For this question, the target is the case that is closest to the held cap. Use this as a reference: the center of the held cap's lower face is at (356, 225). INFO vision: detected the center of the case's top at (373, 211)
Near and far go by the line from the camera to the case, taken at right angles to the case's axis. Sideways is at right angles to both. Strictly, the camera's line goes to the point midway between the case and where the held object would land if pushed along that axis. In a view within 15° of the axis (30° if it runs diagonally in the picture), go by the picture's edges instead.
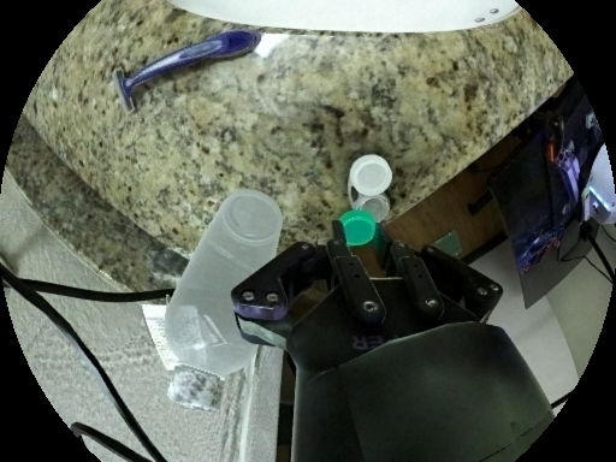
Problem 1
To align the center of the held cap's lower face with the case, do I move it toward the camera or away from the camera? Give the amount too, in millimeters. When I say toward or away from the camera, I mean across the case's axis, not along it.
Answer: toward, 1 mm
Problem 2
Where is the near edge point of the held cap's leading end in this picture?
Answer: (350, 210)
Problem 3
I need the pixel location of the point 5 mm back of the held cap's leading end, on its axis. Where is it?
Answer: (357, 229)
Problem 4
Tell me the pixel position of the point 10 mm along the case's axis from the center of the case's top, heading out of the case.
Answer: (376, 218)
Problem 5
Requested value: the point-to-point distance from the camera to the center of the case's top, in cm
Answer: 17.9 cm
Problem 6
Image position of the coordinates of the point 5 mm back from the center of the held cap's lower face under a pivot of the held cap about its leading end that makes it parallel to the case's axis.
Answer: (357, 229)
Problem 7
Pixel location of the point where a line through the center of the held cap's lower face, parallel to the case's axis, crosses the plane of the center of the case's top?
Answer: (354, 218)
